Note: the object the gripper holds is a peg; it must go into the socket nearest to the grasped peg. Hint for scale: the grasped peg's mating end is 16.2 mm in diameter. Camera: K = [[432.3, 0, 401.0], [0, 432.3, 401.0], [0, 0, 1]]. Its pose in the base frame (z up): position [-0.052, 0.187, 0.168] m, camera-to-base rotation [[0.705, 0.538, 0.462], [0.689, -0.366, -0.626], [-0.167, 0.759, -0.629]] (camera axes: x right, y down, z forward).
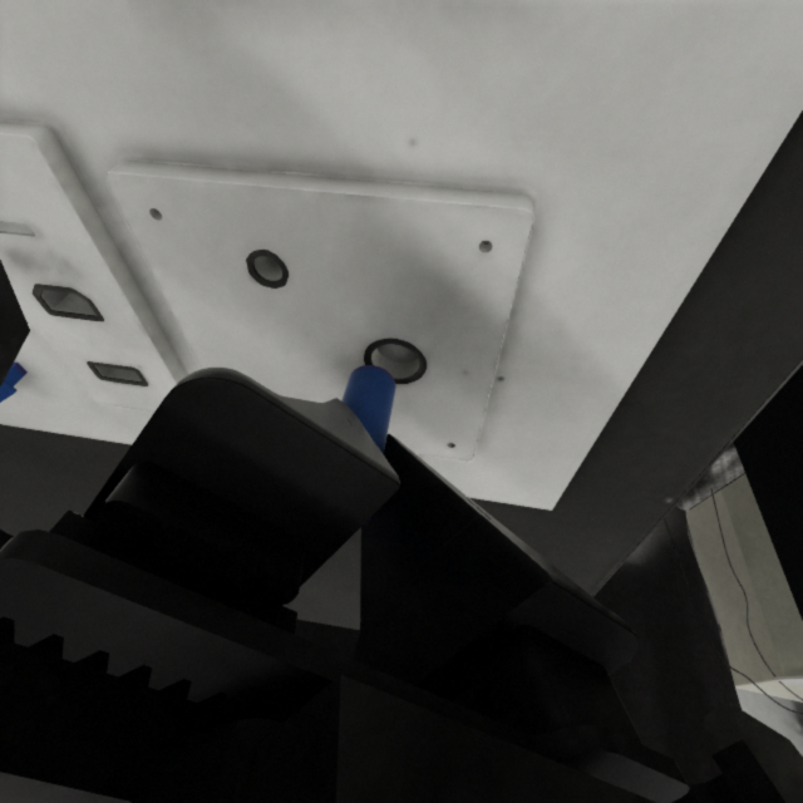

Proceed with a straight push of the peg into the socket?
Not yet. Tilt the peg's rear end 10 degrees away from the camera, pivoting on its leading end. Shift the peg 6 mm right and 4 mm toward the camera. Then slide it straight in.

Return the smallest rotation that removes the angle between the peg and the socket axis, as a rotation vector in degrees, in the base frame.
[9, 5, 0]

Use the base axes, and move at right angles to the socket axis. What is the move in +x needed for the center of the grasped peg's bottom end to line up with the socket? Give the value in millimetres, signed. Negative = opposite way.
+3

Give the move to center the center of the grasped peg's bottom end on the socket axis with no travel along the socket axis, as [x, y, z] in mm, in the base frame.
[2.5, 6.3, 0.0]

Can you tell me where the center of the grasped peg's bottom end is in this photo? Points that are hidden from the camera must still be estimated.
(372, 383)

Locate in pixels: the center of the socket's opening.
(395, 362)

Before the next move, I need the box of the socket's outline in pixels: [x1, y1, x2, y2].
[370, 344, 419, 379]

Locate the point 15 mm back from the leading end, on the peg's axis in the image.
(364, 413)

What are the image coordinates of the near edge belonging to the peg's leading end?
(377, 365)

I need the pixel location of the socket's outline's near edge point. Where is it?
(400, 345)

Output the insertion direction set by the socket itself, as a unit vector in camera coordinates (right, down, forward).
[0.17, -0.76, 0.63]

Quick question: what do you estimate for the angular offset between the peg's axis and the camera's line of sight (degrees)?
39 degrees

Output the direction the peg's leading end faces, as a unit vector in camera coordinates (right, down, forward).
[0.11, -0.64, 0.76]

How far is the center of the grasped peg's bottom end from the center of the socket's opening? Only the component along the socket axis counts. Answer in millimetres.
8 mm

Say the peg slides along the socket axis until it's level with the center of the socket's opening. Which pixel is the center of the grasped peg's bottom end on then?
(377, 366)
